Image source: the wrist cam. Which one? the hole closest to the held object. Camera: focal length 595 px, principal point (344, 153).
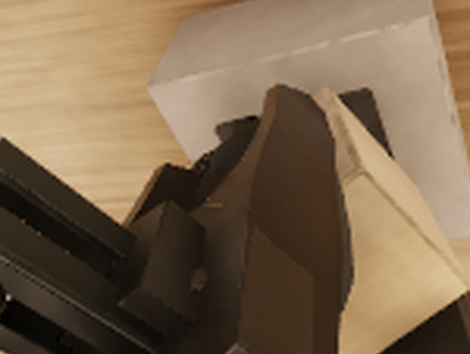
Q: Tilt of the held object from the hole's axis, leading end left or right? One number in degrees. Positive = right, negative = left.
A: -12
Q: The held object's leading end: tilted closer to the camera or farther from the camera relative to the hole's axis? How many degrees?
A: 12° farther
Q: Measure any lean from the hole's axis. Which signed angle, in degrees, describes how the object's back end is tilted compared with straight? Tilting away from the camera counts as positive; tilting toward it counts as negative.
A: -12°
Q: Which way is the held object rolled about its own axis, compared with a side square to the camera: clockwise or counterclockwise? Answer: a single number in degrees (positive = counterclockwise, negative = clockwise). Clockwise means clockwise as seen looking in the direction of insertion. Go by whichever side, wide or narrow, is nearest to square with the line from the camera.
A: 26
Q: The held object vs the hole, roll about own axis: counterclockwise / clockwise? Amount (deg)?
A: 20° counterclockwise
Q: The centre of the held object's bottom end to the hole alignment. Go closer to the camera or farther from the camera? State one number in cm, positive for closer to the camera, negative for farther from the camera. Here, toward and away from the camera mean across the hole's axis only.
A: 0.0
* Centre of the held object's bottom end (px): (315, 188)
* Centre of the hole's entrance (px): (315, 171)
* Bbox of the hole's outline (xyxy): [208, 86, 412, 239]
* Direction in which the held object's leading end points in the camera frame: [-0.19, -0.48, 0.86]
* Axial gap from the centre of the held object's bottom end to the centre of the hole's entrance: 0.5 cm
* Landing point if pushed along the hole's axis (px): (317, 172)
